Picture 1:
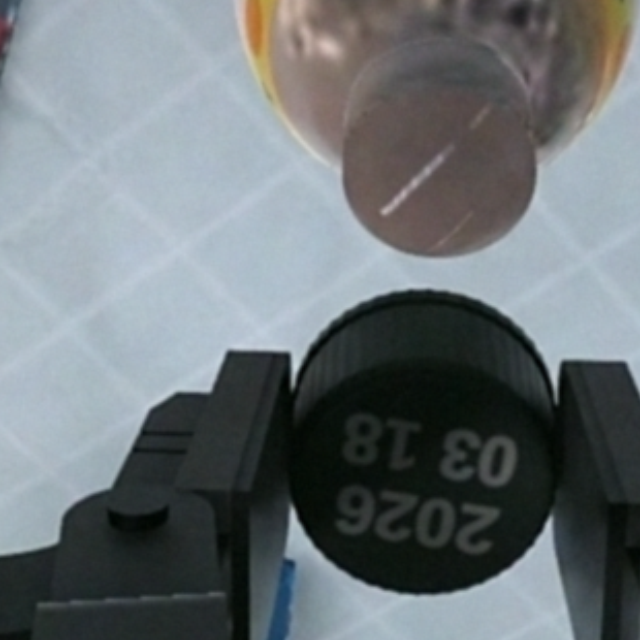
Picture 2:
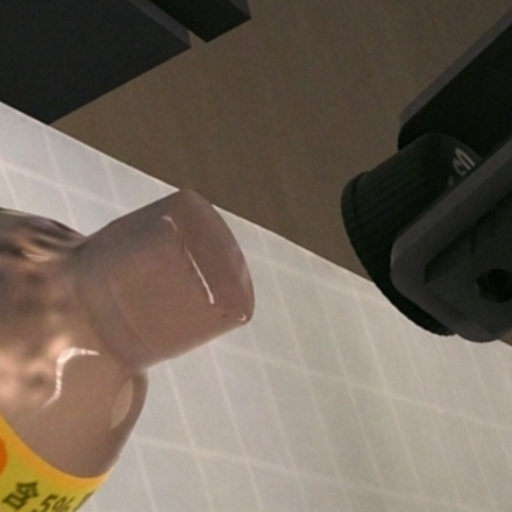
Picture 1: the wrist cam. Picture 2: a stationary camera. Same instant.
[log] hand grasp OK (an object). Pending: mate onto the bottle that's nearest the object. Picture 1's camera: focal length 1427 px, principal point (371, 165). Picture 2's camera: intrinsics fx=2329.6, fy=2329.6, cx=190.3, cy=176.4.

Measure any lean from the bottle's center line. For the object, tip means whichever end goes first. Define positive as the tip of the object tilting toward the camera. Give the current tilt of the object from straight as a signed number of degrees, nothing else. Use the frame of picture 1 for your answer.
-11

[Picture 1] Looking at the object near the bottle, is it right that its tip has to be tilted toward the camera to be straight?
Yes

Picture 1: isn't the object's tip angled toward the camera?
no

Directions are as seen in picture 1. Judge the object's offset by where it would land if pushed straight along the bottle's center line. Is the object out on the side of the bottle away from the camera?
Yes

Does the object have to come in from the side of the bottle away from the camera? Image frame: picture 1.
Yes

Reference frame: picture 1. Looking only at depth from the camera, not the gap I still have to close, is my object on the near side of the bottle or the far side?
It's on the far side.

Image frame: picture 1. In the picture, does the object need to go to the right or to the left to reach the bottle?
It needs to go to the right.

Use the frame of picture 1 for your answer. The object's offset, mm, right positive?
-2.2 mm

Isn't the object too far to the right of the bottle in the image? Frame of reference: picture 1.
No
